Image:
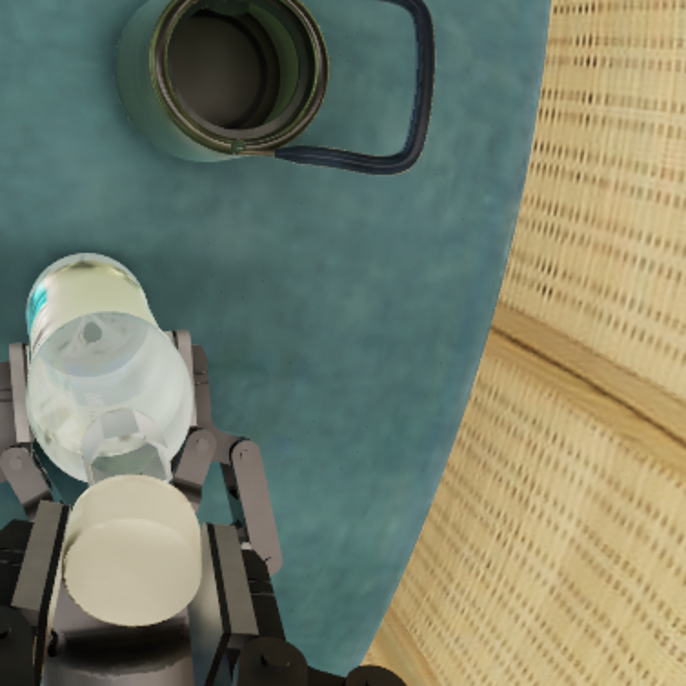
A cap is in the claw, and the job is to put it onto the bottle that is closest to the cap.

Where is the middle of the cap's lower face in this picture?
(132, 527)

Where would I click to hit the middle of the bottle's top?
(129, 472)

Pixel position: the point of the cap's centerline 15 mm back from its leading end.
(131, 567)

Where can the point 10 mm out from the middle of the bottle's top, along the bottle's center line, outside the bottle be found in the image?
(134, 491)

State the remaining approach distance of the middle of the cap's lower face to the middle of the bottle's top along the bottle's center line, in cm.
3.21 cm

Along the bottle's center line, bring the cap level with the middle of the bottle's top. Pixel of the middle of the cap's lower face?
(116, 460)

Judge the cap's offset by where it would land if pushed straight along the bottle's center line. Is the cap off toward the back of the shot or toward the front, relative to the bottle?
Toward the front

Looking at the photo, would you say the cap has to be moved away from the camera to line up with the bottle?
Yes

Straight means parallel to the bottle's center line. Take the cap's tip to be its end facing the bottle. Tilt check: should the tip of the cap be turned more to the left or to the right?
left

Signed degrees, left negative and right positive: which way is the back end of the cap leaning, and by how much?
-9°

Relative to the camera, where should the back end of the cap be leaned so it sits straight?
Away from the camera

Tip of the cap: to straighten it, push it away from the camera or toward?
Toward
